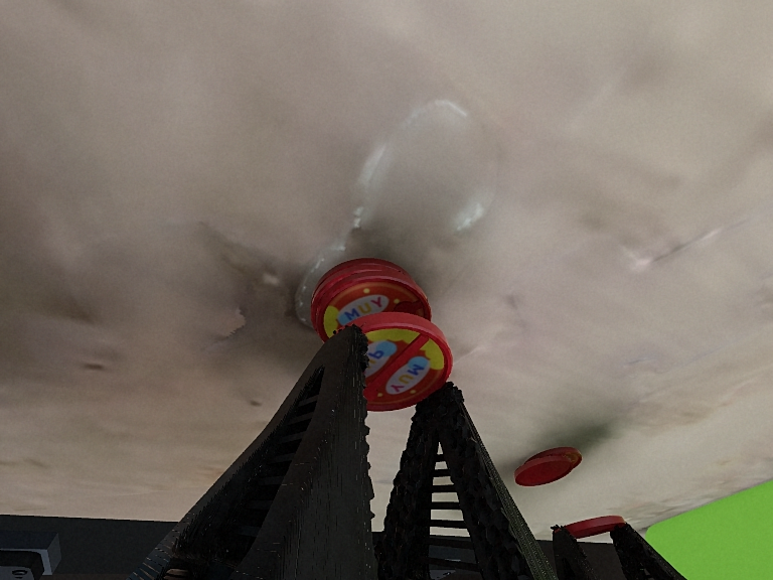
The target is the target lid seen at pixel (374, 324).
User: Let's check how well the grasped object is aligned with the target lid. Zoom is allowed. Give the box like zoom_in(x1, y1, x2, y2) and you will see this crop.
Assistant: zoom_in(260, 210, 480, 430)
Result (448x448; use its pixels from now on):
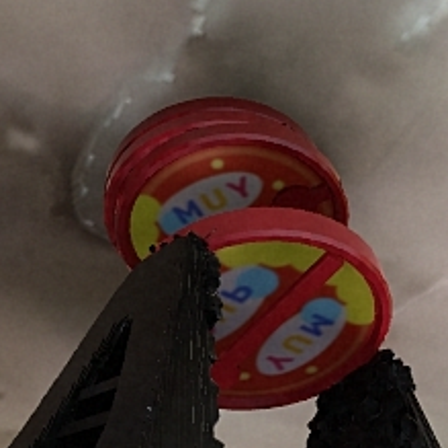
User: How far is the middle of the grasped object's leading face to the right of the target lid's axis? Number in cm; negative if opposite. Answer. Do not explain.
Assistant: +0.3
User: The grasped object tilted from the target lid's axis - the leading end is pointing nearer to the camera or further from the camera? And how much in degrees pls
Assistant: Further, 1°
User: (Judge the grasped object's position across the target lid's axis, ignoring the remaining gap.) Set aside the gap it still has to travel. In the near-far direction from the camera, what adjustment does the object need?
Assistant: Move it nearer the camera.
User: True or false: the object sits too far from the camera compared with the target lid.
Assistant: True
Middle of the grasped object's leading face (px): [257, 307]
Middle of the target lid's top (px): [233, 233]
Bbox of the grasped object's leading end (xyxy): [125, 206, 384, 385]
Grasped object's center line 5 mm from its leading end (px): [259, 327]
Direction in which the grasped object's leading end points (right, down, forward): [-0.10, -0.58, 0.81]
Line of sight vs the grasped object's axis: 49°
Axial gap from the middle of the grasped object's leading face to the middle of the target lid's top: 1.7 cm
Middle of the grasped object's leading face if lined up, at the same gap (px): [239, 295]
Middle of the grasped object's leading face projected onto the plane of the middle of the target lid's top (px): [249, 244]
